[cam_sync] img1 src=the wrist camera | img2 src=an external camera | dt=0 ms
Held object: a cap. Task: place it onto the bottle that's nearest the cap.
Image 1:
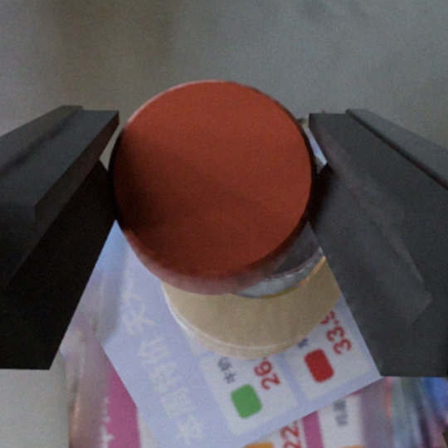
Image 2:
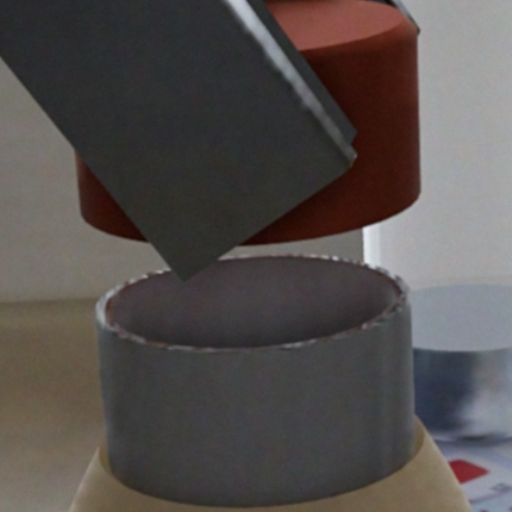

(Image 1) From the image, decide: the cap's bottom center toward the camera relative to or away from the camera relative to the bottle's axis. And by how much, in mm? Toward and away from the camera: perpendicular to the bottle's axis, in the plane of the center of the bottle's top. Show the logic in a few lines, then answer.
Image 1: bottom at [211, 204], bottle at [263, 207]
Image 2: bottom at [249, 196], bottle at [251, 299]
Let g be the gap along the axis, d the offset away from image 1's camera, and s the offset to the right in image 1
s ≈ -11.5 mm
In image 1 it looks -2.0 mm out along the axis: 0.29 g + 0.95 d + 0.13 s = -2.0
In image 2 it looks 12.1 mm out along the axis: 0.95 g - 0.1 d - 0.3 s = 12.1
Solving: g = 8.8 mm, d = -3.2 mm
So: Toward, 3.2 mm
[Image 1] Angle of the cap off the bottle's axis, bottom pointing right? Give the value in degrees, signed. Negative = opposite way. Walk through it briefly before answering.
Bottom at [211, 204]
20 mm back along its center line: [211, 173]
If it were straight, that would be at [211, 174]
The difference has a component of 0.5 px right
At about 5.33 px/mm, that's 0.5 / 5.33 = 0.1 mm
Its rear end leans asin(0.1 / 20) = 0° that way
So: 0
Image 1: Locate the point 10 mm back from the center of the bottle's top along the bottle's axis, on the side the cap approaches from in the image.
[266, 194]
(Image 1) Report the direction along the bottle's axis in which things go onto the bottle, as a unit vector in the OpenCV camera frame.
[0.04, 0.19, 0.98]
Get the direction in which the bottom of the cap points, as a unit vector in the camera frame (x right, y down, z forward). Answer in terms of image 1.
[0.03, 0.20, 0.98]
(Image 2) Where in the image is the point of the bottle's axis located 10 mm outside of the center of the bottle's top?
[245, 214]
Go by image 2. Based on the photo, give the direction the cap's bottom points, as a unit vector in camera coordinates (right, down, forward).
[0.06, 0.92, 0.38]
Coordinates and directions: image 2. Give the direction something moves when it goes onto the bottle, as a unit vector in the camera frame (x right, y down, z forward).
[0.07, 0.92, 0.38]
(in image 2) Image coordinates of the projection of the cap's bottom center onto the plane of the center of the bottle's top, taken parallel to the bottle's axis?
[254, 268]
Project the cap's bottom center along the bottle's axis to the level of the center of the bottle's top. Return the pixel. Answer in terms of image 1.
[212, 215]
